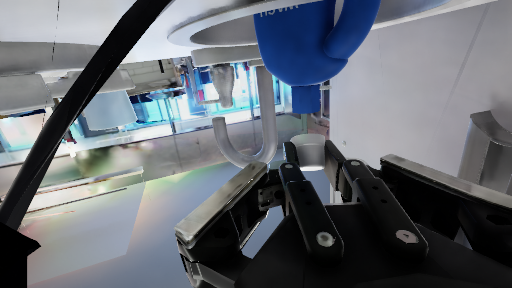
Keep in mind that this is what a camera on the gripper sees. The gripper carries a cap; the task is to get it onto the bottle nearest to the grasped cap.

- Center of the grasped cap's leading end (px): [307, 138]
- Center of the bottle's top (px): [305, 110]
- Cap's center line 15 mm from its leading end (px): [308, 158]
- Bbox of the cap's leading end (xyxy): [290, 133, 324, 143]
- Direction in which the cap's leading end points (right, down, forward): [-0.02, -0.96, 0.27]
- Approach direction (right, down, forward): [-0.12, -0.93, -0.34]
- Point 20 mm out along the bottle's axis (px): [306, 136]
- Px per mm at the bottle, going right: 1.4
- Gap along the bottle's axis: 21.6 mm
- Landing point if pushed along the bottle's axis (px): [306, 110]
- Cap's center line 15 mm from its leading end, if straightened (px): [308, 156]
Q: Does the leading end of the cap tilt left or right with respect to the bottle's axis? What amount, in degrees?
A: 2 deg left
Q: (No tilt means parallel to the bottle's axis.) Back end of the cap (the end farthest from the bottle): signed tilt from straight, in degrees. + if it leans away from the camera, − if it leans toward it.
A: -36°
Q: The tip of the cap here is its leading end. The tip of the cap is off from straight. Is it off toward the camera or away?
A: away
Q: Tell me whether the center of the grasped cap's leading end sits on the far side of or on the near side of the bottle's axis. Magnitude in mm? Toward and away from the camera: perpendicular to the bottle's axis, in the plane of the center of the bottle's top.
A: Unclear from this view: somewhere between 9.0 mm to the near side and 5.0 mm to the far side. A closer look or another angle would help.
